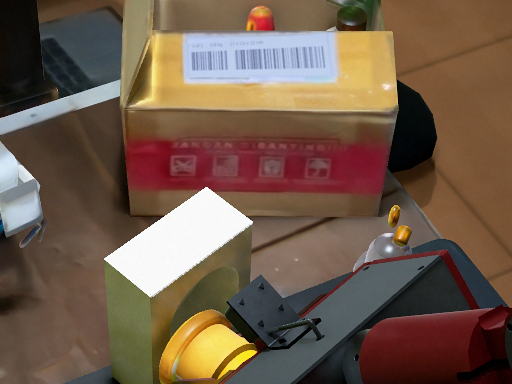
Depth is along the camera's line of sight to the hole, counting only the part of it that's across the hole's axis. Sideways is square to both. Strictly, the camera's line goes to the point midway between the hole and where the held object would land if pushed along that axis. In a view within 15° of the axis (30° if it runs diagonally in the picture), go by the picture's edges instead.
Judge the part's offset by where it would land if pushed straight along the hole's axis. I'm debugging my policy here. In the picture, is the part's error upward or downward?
Downward
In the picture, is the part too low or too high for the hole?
It's too low in the picture.
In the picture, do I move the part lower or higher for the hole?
Move it higher in the picture.
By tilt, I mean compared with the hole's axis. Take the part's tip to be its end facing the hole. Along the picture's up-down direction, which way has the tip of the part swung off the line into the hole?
Downward
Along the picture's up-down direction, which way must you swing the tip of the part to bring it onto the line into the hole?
Upward
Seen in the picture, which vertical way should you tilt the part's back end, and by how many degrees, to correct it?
Down, 3.2°
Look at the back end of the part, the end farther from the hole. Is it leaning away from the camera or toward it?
Toward it
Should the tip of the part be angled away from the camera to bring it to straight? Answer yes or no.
no
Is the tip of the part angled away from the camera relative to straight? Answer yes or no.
yes
